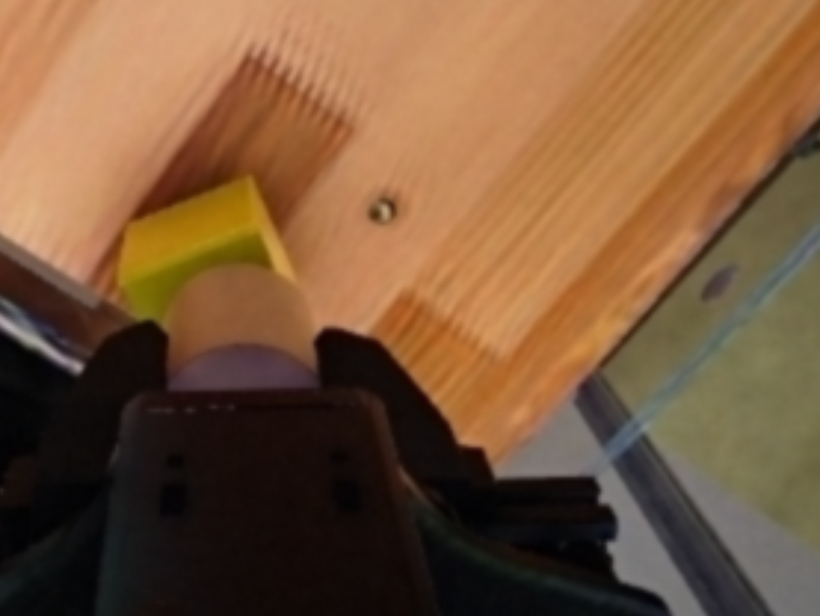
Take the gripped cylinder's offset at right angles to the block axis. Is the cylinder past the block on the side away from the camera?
Yes

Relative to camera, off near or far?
Far

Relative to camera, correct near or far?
Near

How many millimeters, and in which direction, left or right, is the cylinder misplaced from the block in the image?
4.9 mm, right
